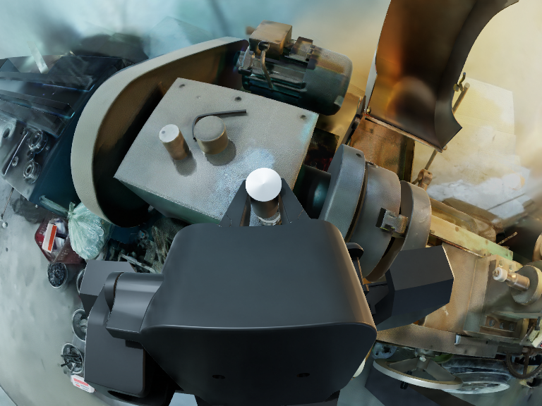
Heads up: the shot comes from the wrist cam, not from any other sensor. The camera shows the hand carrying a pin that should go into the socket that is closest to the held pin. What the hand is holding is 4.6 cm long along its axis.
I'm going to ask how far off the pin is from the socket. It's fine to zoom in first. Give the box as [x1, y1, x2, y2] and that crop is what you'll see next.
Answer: [220, 170, 320, 270]
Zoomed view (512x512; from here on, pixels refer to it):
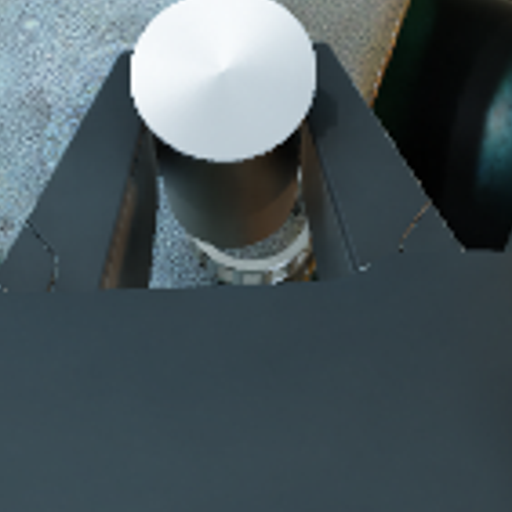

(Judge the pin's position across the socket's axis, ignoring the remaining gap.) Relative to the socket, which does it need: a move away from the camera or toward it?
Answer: away

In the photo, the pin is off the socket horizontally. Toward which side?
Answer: The left side

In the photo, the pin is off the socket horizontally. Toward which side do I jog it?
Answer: The right side

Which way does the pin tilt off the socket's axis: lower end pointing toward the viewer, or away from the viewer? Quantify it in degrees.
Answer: away, 0.3°

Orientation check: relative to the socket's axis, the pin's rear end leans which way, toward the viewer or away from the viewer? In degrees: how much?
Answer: toward, 0.3°
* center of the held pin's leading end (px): (231, 185)
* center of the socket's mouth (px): (251, 206)
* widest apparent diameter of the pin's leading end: 133 px
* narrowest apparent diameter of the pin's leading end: 125 px
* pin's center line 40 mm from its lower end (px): (224, 89)
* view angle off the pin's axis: 17.0°
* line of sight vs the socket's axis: 16.3°
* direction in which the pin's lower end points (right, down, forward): [0.00, 0.30, 0.95]
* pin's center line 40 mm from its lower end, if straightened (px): (232, 87)
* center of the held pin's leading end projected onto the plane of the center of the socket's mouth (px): (230, 250)
